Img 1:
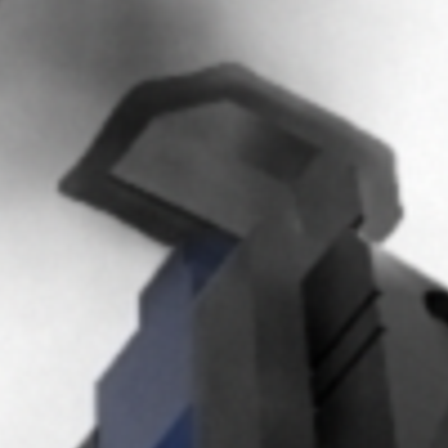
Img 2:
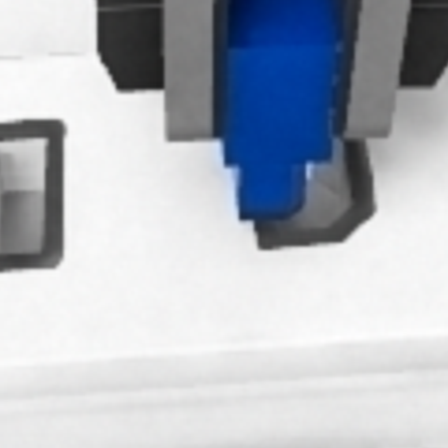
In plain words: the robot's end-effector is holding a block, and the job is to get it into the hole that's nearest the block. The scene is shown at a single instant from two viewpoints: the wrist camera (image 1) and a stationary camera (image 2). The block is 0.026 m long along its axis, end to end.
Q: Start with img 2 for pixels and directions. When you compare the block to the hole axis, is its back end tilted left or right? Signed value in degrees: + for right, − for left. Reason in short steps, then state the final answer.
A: Leading end at (265, 174)
20 mm back along its center line: (273, 38)
If it were straight, that would be at (268, 54)
The difference has a component of 3.0 px right
At about 8.98 px/mm, that's 3.0 / 8.98 = 0.3 mm
Its back end leans asin(0.3 / 20) = 1° that way, so its leading end points left
Answer: +1
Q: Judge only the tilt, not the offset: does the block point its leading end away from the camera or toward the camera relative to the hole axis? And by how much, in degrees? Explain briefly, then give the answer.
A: Leading end at (265, 174)
20 mm back along its center line: (273, 38)
If it were straight, that would be at (268, 54)
The difference has a component of 17.5 px away from the camera
At about 6.21 px/mm, that's 17.5 / 6.21 = 2.8 mm
Its back end leans asin(2.8 / 20) = 8° that way, so its leading end points toward the camera
Answer: toward, 8 degrees
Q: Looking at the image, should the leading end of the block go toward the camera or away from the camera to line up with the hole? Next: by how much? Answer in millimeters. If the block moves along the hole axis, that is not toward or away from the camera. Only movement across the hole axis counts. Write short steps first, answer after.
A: Img 2: leading end at (265, 174), hole at (309, 172)
Img 1: leading end at (264, 307), hole at (252, 183)
Let g be the gap along the axis, d the offset away from img 2's camera, and s the offset to the right in img 2
s ≈ -5.4 mm
In img 2 it looks -0.4 mm out along the axis: 0.66 g + 0.75 d + 0.02 s = -0.4
In img 1 it looks 8.9 mm out along the axis: 0.61 g - 0.62 d - 0.49 s = 8.9
Solving: g = 5.2 mm, d = -5.0 mm
Answer: away, 5.0 mm
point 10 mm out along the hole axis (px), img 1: (271, 269)
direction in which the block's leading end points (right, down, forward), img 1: [-0.07, -0.54, 0.84]
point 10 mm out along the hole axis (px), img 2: (312, 117)
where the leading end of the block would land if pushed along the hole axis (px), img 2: (265, 202)
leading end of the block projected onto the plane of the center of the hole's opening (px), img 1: (254, 263)
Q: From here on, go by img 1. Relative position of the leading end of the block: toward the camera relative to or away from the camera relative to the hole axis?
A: away
